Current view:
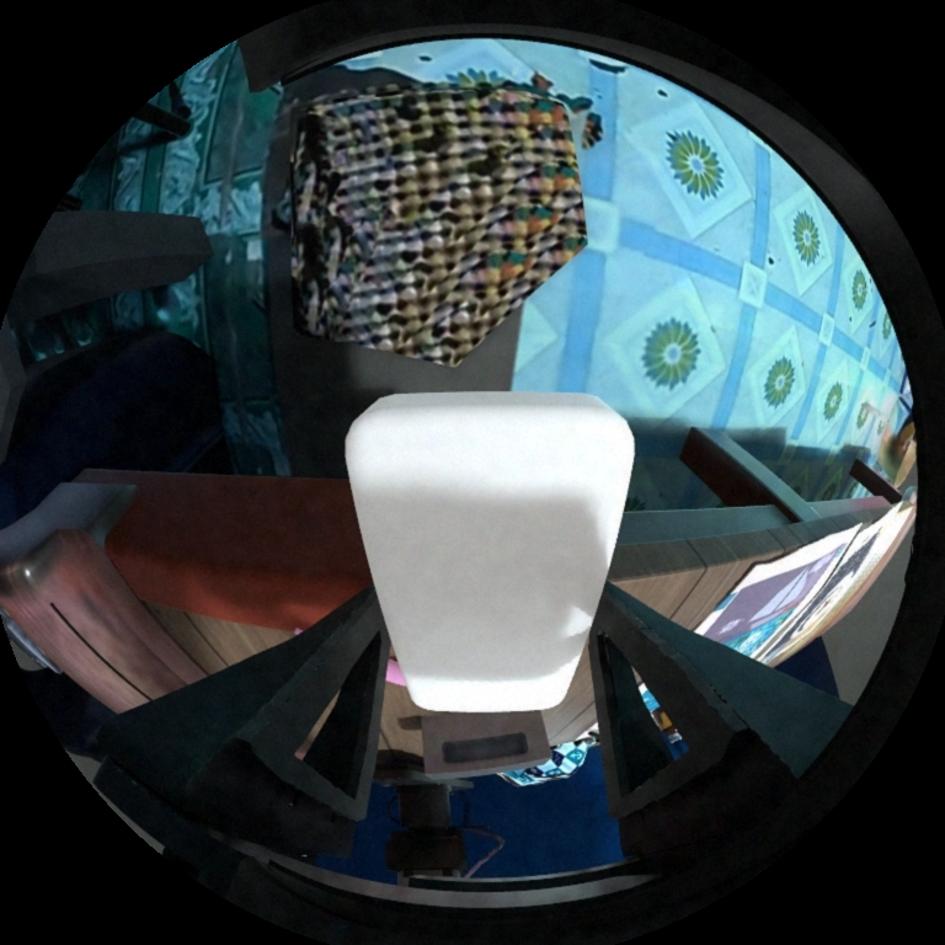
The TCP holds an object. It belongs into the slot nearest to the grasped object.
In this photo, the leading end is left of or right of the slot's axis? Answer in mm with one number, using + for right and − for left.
0.2

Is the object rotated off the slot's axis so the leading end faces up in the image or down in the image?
Down

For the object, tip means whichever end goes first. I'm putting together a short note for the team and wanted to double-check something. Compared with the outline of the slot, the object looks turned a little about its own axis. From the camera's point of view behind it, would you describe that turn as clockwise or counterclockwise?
Clockwise

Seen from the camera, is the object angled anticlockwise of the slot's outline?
No

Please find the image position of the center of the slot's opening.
(484, 748)

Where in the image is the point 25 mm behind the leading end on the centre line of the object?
(489, 667)

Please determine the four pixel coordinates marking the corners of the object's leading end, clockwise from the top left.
(428, 679), (547, 678), (551, 710), (424, 711)

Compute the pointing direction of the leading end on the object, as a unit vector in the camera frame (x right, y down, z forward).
[0.02, 0.89, 0.45]

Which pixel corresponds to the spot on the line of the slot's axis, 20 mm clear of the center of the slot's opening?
(485, 743)

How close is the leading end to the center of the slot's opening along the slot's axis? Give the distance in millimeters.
Can't tell exactly when looking along the axis: roughly 99 to 127 mm. A look from the side would settle it.

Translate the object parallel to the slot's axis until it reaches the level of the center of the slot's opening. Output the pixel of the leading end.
(485, 749)

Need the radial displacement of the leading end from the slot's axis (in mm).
0.6
